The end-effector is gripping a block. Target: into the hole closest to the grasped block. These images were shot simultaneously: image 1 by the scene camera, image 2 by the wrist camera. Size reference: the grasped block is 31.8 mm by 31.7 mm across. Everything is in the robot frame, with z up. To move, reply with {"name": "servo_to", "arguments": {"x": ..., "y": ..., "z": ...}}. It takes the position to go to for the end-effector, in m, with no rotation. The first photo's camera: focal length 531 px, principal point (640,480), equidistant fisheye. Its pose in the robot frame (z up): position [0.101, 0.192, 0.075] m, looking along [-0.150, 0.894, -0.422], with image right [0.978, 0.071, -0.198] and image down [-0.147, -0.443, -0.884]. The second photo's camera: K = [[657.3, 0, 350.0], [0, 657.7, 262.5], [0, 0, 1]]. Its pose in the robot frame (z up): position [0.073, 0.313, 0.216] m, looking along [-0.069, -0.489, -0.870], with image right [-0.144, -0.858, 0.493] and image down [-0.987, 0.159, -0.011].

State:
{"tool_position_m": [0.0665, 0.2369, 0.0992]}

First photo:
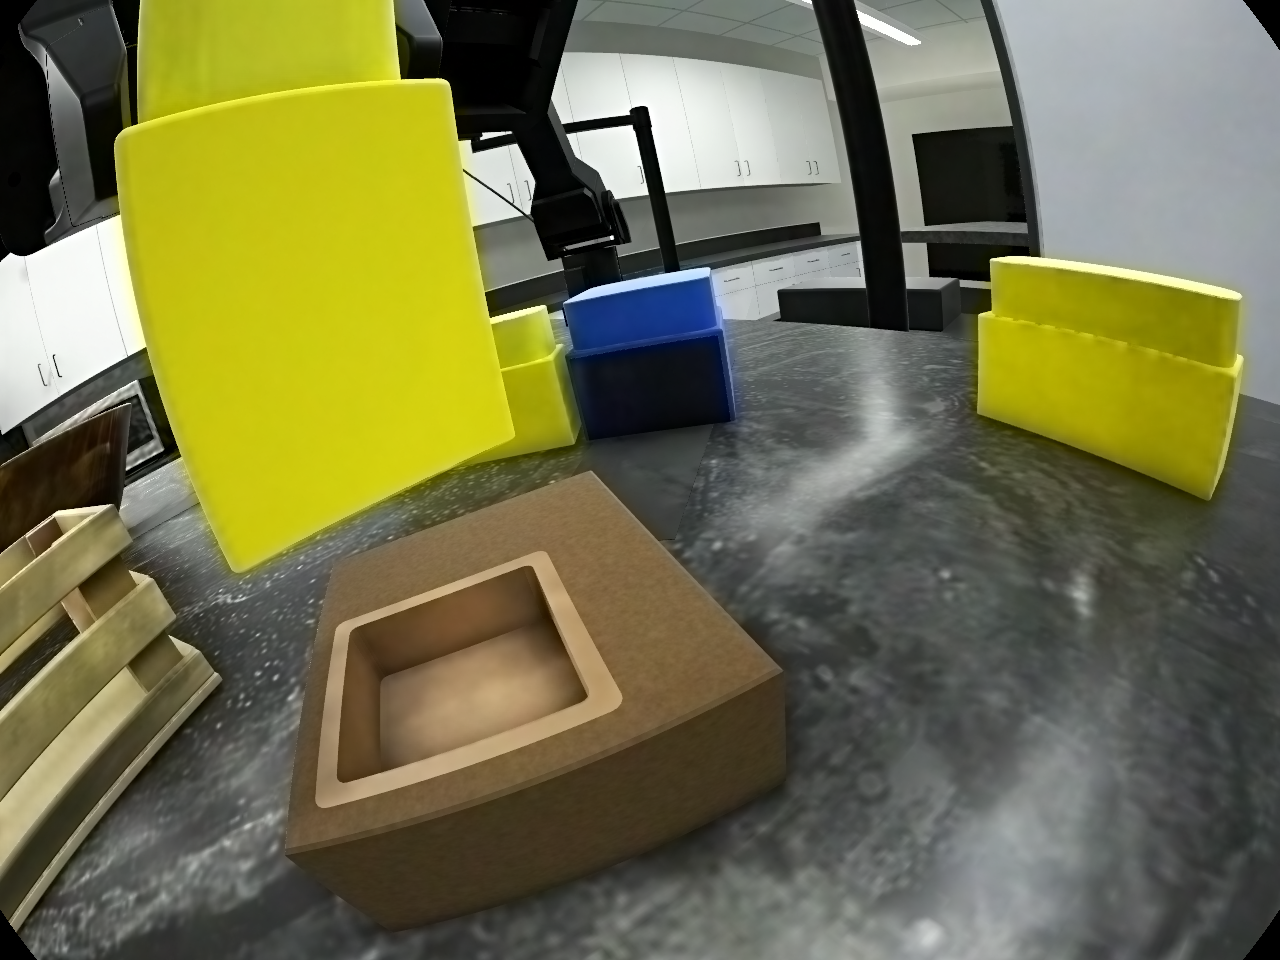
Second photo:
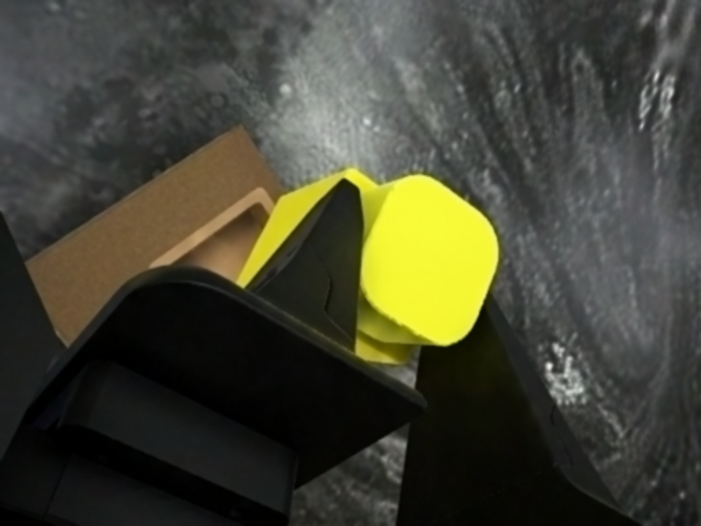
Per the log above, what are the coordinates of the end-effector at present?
[0.0665, 0.2369, 0.0992]
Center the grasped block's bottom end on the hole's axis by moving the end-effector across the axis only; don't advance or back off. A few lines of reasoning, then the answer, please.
Now at [0.0665, 0.2369, 0.0992]
Move by [-0.0014, 0.0037, 0.0000]
x: 0.0665 - 0.0014 = 0.0651
y: 0.2369 + 0.0037 = 0.2406
z: 0.0992 + 0.0000 = 0.0992
So: {"name": "servo_to", "arguments": {"x": 0.0651, "y": 0.2406, "z": 0.0992}}
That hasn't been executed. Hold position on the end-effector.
{"name": "servo_to", "arguments": {"x": 0.0665, "y": 0.2369, "z": 0.0992}}
